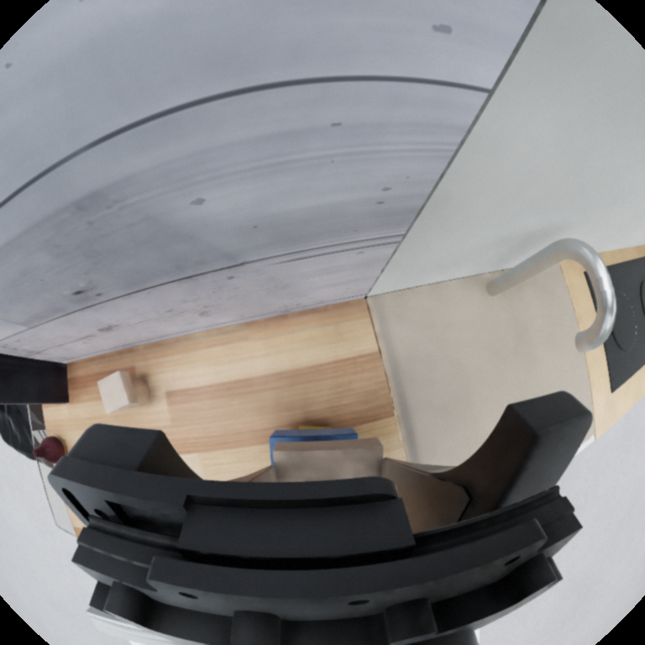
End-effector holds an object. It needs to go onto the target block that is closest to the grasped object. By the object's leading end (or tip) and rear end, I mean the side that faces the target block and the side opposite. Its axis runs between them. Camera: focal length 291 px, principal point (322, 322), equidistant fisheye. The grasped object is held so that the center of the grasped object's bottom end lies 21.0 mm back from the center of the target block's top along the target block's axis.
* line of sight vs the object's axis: 25 deg
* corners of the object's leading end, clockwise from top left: (275, 441), (378, 437), (377, 478), (278, 483)
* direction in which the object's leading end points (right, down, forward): [-0.04, 0.04, 1.00]
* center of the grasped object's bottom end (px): (328, 462)
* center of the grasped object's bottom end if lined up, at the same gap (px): (314, 465)
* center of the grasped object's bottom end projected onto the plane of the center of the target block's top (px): (326, 453)
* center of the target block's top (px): (314, 456)
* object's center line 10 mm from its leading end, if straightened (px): (329, 467)

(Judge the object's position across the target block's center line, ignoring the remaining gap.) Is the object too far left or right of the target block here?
right

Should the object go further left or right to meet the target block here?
left

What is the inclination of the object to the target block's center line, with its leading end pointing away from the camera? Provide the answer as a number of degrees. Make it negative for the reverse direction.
-9
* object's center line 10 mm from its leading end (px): (329, 469)
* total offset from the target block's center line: 7.8 mm
